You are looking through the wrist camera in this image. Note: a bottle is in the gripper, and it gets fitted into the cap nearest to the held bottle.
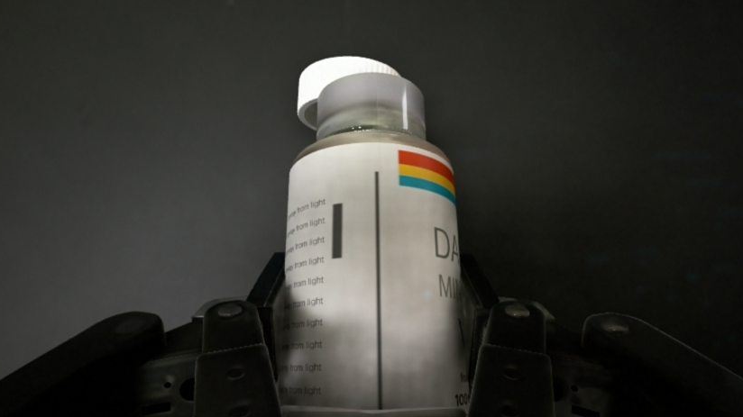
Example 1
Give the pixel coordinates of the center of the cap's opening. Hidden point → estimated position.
(350, 118)

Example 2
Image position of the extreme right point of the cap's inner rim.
(397, 120)

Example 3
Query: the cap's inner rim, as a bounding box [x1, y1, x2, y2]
[304, 97, 397, 135]

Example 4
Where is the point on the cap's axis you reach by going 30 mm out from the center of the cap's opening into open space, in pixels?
(348, 195)

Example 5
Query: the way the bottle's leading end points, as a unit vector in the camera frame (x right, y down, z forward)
[-0.01, -0.95, 0.31]

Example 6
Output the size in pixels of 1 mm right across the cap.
2.7

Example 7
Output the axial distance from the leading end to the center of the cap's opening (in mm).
4.2 mm

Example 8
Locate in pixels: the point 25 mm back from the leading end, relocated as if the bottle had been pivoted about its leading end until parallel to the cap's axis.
(369, 177)

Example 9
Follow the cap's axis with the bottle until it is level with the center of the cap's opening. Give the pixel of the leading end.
(371, 92)

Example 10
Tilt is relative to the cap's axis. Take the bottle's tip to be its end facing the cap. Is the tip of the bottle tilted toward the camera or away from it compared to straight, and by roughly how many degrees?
Away from the camera, 7°

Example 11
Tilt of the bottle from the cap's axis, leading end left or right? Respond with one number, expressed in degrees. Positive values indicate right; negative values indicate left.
-2

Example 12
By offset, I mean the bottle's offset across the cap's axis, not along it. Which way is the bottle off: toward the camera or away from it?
Toward the camera, 21.4 mm.

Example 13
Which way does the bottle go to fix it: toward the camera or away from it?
Away from the camera, 21.4 mm.

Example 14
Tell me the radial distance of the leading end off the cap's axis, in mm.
22.4 mm
